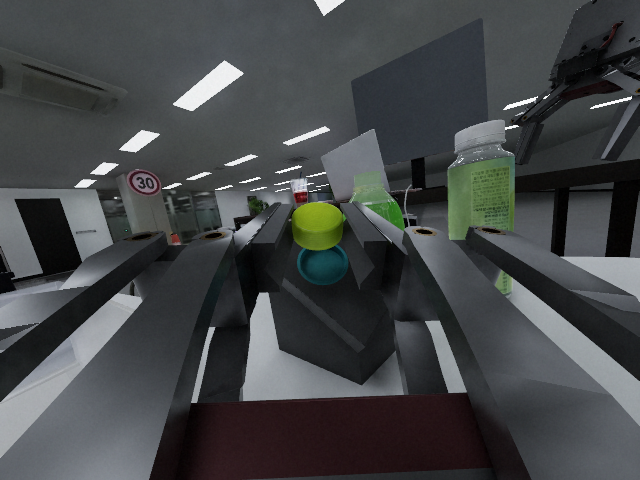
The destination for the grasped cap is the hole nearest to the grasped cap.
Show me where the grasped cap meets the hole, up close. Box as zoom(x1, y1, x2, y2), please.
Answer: zoom(270, 210, 380, 320)
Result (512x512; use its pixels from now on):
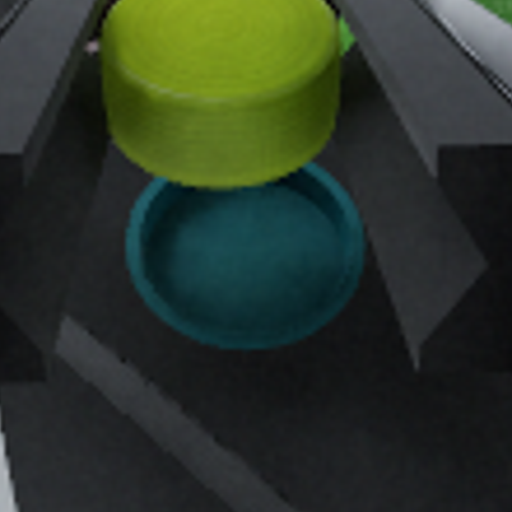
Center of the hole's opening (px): (245, 238)
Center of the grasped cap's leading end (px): (222, 104)
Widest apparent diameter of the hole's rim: 212 px
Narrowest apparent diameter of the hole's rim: 182 px
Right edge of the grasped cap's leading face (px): (338, 104)
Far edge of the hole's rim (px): (246, 153)
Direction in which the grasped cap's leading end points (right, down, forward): [0.01, 0.72, 0.69]
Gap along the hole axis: 31.1 mm
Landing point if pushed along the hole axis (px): (222, 229)
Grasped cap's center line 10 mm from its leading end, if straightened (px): (222, 51)
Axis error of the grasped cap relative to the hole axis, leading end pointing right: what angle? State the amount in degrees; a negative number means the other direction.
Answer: 1
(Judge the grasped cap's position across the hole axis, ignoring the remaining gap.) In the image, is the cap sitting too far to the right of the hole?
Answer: No
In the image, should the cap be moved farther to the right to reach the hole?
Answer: Yes
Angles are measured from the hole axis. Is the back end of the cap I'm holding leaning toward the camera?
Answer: No.
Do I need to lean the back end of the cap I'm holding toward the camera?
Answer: Yes.
